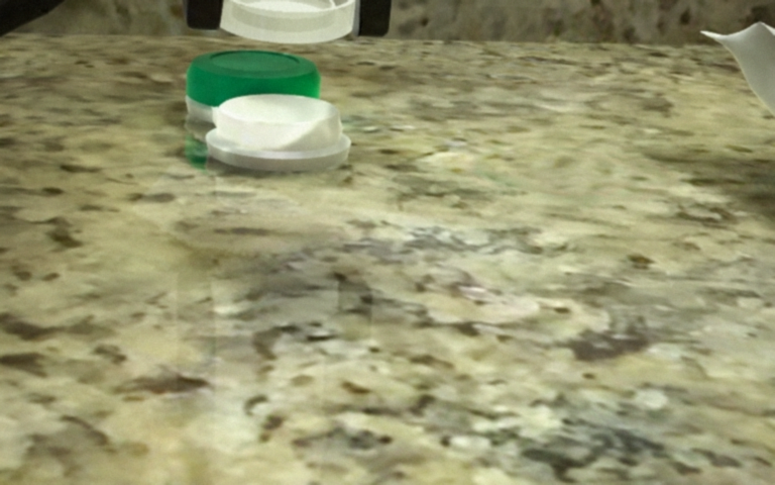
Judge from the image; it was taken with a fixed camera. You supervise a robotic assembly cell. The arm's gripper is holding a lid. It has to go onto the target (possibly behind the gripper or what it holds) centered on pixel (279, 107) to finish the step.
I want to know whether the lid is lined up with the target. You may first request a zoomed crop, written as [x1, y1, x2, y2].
[170, 0, 400, 230]
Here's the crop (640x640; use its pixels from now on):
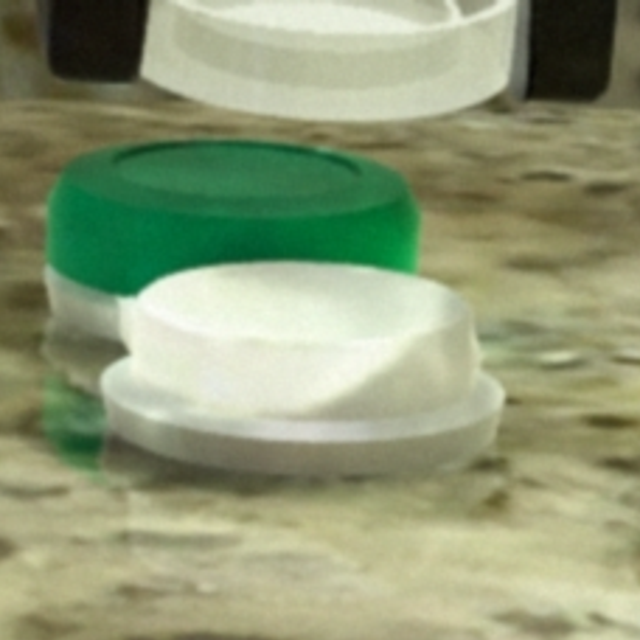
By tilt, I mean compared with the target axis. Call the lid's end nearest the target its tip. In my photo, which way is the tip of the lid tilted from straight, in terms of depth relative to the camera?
Away from the camera
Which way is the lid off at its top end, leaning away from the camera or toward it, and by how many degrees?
Toward the camera, 6°
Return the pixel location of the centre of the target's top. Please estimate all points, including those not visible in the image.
[305, 299]
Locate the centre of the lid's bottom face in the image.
[316, 56]
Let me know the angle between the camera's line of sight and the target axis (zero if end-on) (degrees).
75
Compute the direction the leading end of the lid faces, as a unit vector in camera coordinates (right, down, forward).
[-0.09, 0.90, 0.44]
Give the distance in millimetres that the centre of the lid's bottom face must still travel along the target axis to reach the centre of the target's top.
19 mm
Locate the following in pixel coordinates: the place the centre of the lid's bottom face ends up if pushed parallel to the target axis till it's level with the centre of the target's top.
[307, 294]
